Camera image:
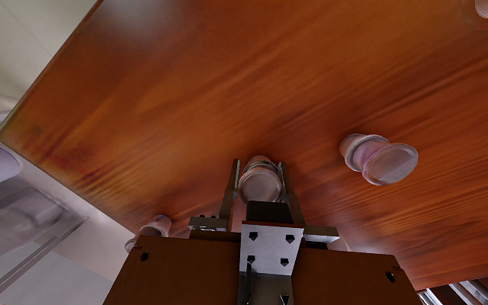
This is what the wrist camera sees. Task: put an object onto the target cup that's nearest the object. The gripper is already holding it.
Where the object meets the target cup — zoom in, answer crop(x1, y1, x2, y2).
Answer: crop(210, 120, 310, 220)
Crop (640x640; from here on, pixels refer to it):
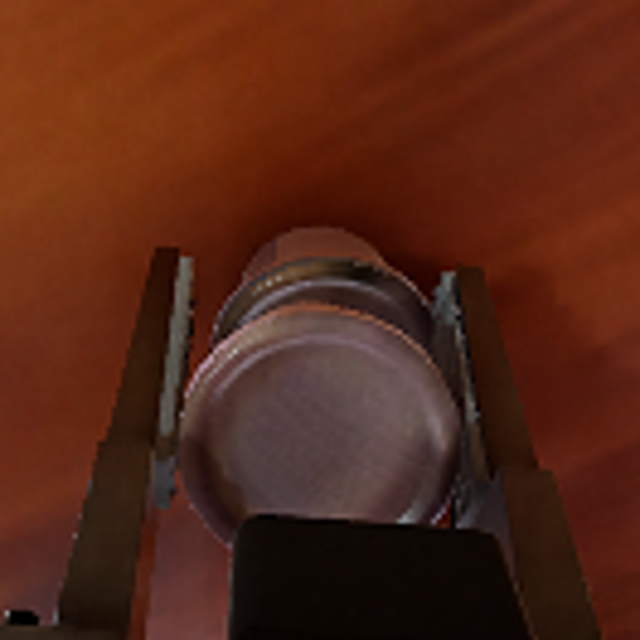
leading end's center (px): [308, 385]
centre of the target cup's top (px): [326, 366]
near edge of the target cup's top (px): [314, 265]
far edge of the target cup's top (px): [336, 456]
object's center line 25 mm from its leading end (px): [319, 450]
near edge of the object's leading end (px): [297, 301]
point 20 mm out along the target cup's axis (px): [336, 442]
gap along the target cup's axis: 0.0052 m
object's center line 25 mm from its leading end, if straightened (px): [319, 490]
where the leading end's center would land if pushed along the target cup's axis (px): [306, 367]
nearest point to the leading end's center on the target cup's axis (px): [328, 384]
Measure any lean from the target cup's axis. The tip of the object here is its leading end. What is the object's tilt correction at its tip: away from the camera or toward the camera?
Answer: The tip needs 15° toward the camera.
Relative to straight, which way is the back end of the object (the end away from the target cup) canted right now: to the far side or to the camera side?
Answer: Camera side
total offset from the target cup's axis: 0.0035 m
